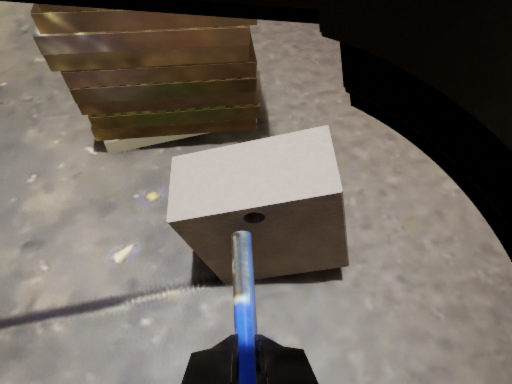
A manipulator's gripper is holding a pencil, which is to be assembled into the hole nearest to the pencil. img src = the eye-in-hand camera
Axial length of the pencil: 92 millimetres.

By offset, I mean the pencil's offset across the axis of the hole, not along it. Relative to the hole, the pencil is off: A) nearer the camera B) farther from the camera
B
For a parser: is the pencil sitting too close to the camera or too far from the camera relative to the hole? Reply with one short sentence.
It is too far from the camera.
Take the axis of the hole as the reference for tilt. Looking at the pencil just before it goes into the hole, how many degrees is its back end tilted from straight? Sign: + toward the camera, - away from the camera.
-3°
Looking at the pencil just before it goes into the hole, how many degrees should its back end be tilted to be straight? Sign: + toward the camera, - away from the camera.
+3°
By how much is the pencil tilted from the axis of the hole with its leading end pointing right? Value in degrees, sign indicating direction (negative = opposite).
0
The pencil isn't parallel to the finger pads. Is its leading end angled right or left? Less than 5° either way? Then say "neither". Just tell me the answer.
neither
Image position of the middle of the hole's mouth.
(254, 217)
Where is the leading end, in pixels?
(241, 234)
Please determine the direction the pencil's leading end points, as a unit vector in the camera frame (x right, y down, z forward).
[-0.06, -0.86, 0.51]
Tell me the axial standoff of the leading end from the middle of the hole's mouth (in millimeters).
5.2
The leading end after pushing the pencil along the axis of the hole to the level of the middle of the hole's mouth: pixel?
(240, 223)
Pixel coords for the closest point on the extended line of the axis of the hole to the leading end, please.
(254, 228)
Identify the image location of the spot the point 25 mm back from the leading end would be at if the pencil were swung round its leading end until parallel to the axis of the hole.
(243, 293)
